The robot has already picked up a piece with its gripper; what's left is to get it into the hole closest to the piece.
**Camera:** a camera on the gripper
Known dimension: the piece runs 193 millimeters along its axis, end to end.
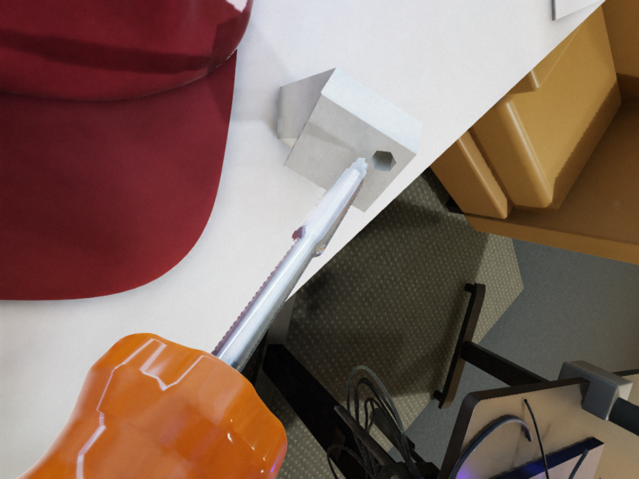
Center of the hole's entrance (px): (383, 161)
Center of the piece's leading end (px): (365, 158)
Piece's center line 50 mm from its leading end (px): (323, 220)
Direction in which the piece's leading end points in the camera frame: [0.34, -0.52, 0.79]
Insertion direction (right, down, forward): [0.27, -0.70, 0.66]
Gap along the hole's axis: 2 mm
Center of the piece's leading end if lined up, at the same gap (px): (382, 164)
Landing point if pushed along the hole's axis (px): (366, 155)
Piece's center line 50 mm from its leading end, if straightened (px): (333, 252)

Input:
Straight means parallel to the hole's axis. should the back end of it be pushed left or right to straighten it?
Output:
right

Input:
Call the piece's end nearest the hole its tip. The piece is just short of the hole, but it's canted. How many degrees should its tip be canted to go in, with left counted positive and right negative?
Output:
+6°

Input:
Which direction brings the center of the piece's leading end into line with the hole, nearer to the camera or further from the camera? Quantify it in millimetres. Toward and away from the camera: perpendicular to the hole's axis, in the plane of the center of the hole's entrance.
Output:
Further, 1 mm

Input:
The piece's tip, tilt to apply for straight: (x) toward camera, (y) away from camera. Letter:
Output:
x

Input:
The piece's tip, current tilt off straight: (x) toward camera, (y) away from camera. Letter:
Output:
y

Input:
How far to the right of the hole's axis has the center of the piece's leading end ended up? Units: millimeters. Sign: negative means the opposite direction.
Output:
-7

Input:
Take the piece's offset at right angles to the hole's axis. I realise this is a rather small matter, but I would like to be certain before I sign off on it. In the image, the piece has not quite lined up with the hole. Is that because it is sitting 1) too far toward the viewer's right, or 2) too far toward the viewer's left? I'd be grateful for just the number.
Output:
2
